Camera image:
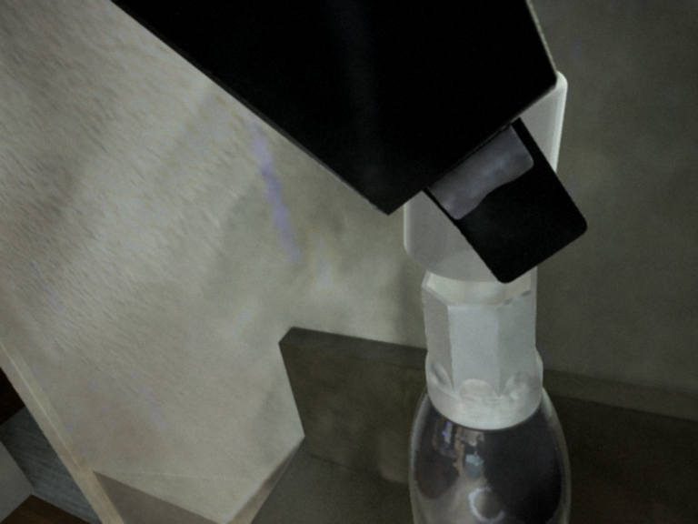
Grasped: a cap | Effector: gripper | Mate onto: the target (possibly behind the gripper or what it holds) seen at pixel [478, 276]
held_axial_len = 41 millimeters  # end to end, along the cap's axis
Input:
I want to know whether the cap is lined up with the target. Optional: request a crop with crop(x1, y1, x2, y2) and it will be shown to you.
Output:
crop(380, 150, 620, 390)
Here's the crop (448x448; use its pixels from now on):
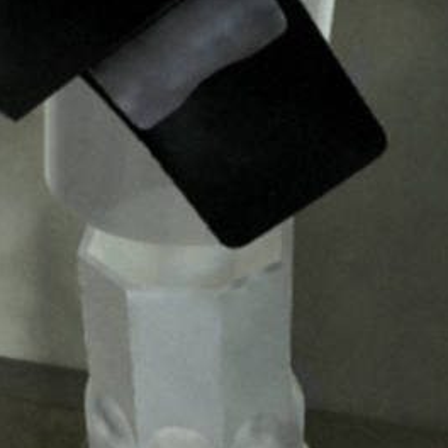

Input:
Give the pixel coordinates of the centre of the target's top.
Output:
(184, 235)

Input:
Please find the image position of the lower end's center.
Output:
(173, 167)

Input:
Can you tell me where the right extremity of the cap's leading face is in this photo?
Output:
(309, 170)

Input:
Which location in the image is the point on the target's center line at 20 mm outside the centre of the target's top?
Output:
(179, 102)

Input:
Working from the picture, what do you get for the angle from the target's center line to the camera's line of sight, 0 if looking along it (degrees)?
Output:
58°

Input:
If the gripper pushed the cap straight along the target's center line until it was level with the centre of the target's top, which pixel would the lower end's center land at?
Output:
(175, 215)

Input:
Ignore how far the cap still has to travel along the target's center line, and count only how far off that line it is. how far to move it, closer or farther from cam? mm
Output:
closer, 5.6 mm

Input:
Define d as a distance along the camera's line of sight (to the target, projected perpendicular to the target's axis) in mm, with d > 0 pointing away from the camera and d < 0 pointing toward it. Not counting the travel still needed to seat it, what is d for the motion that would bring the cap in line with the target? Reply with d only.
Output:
-5.6

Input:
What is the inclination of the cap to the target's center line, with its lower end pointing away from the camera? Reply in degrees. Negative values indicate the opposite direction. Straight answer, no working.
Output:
6

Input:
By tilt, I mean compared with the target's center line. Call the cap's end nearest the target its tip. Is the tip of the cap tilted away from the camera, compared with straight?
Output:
Yes

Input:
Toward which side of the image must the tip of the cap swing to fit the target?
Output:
Right

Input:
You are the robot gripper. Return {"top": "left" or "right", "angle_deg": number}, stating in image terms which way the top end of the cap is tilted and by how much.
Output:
{"top": "right", "angle_deg": 5}
